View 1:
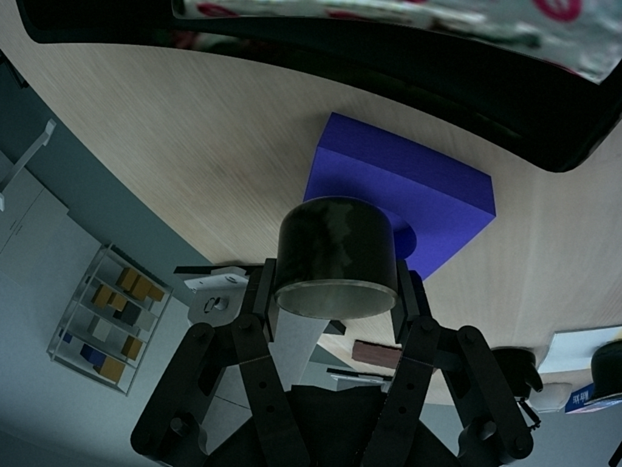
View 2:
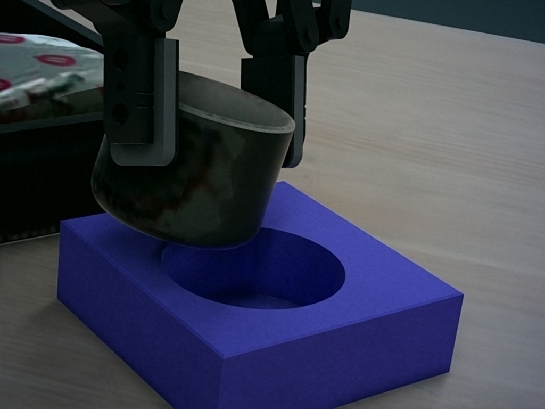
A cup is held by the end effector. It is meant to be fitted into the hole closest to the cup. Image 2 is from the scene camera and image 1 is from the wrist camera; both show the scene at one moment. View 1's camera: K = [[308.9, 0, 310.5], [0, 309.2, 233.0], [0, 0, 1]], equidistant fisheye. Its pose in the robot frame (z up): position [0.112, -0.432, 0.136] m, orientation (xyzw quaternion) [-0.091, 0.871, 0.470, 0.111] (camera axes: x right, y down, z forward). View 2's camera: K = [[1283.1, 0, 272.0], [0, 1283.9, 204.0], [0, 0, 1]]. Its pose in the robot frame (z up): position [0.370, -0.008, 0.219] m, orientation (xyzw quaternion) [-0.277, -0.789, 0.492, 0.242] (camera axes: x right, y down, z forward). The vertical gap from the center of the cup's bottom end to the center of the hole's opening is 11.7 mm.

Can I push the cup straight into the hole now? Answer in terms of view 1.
No. Tilt the cup's rear end 14 degrees left and 3 degrees to the near side, pivoting on its leading end. Shift the cup 18.3 mm right and 22.7 mm to the far side. Then guide it straight in.
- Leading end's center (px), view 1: (336, 223)
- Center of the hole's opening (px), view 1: (366, 237)
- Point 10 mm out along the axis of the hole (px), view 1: (363, 251)
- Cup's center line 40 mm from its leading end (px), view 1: (335, 296)
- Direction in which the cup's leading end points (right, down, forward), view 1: [0.04, -0.86, 0.51]
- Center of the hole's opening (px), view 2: (253, 264)
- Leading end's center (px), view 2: (170, 219)
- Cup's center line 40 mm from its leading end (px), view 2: (206, 106)
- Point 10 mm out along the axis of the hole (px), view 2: (257, 237)
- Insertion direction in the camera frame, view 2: [-0.11, 0.91, 0.40]
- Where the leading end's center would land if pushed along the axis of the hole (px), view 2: (167, 251)
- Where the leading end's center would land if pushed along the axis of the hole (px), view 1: (341, 206)
